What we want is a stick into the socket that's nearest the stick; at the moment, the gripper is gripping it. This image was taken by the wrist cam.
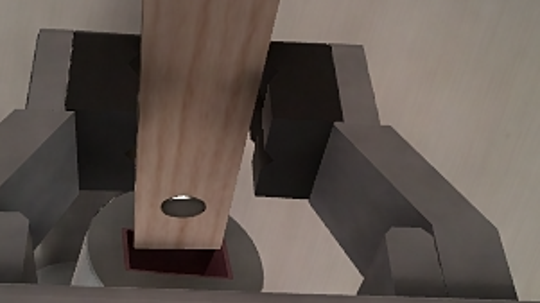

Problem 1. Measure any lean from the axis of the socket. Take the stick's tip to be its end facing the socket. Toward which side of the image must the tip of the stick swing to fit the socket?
Left

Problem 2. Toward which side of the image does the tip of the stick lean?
Right

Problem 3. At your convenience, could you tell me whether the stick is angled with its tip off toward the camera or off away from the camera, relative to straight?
Away

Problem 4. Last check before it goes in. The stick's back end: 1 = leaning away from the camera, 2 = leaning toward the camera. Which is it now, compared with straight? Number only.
2

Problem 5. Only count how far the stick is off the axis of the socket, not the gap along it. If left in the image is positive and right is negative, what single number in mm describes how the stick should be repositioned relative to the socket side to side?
-2 mm

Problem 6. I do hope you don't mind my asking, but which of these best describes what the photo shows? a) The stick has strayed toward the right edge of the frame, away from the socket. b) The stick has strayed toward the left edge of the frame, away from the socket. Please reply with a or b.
b

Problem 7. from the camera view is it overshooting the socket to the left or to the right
to the left

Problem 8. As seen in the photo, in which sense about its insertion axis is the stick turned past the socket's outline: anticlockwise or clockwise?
clockwise
